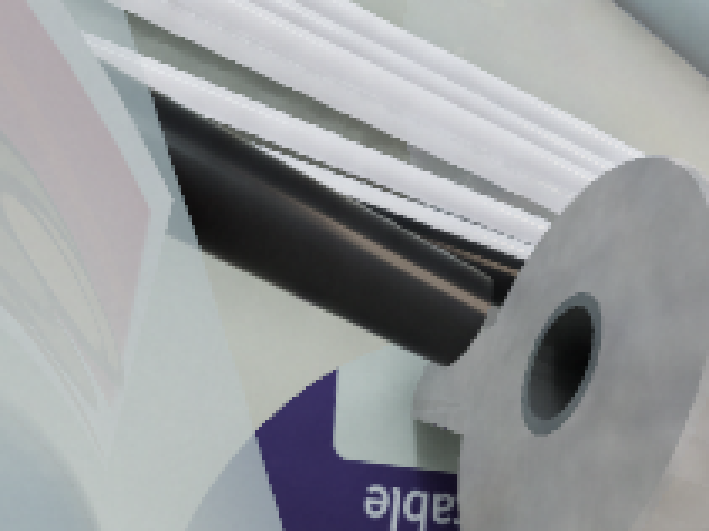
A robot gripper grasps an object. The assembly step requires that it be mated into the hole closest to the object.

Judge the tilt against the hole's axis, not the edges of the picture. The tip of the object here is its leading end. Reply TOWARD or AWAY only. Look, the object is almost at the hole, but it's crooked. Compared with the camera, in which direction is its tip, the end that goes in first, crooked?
AWAY

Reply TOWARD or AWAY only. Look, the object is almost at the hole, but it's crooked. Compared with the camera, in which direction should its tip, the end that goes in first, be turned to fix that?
TOWARD

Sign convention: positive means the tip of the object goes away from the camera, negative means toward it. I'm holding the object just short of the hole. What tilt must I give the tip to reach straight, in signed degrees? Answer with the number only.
-4.8

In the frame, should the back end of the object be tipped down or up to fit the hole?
down

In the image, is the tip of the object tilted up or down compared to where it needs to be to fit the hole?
down
